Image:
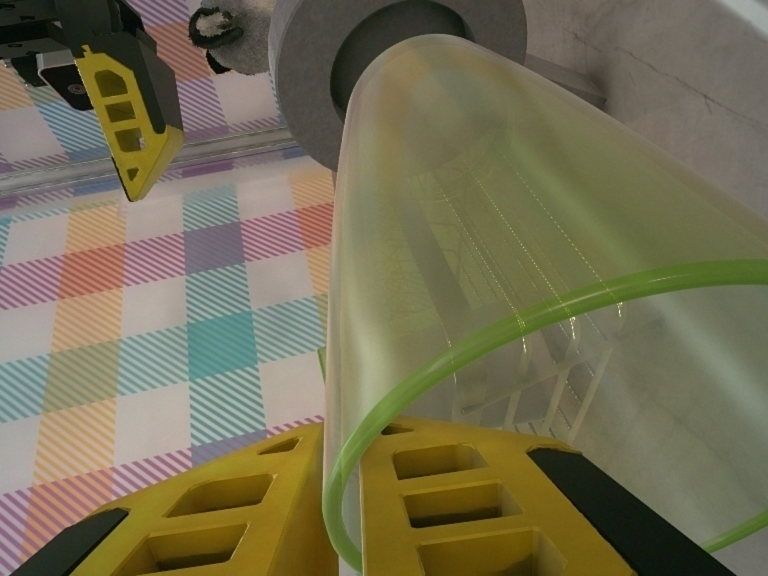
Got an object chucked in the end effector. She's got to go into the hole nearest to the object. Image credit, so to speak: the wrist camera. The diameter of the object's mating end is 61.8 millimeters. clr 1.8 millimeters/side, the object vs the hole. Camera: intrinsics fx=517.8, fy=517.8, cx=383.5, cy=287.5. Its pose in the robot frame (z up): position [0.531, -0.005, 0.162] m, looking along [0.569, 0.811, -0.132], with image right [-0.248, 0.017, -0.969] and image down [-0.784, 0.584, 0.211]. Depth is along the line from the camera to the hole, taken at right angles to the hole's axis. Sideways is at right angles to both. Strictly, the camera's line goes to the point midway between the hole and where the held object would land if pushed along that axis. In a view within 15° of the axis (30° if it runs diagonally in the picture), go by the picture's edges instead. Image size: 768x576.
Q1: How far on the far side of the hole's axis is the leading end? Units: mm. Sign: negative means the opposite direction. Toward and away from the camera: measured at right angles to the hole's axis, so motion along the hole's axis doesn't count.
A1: -13.1
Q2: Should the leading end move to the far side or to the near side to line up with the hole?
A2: Far side
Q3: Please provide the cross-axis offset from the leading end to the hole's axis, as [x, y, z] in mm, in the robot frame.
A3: [-0.3, 12.1, -5.1]
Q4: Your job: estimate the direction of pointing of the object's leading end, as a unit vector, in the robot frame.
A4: [0.96, 0.24, -0.11]
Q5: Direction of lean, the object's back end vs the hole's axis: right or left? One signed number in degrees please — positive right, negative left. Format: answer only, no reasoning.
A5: 0
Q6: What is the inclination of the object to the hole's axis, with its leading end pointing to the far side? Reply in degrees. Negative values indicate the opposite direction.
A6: +14
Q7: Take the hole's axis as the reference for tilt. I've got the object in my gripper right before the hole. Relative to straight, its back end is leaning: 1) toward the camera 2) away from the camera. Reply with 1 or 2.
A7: 1
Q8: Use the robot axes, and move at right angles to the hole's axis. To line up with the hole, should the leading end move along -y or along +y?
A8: +y
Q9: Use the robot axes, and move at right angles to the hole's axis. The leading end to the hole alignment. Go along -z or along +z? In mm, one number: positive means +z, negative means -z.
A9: -5.1
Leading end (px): [427, 121]
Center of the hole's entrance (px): [405, 80]
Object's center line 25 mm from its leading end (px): [443, 152]
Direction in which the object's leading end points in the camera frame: [-0.13, -0.64, 0.76]
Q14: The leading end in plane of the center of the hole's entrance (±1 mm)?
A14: No
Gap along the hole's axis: 46.9 mm
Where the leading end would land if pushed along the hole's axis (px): [393, 54]
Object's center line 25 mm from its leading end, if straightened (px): [450, 166]
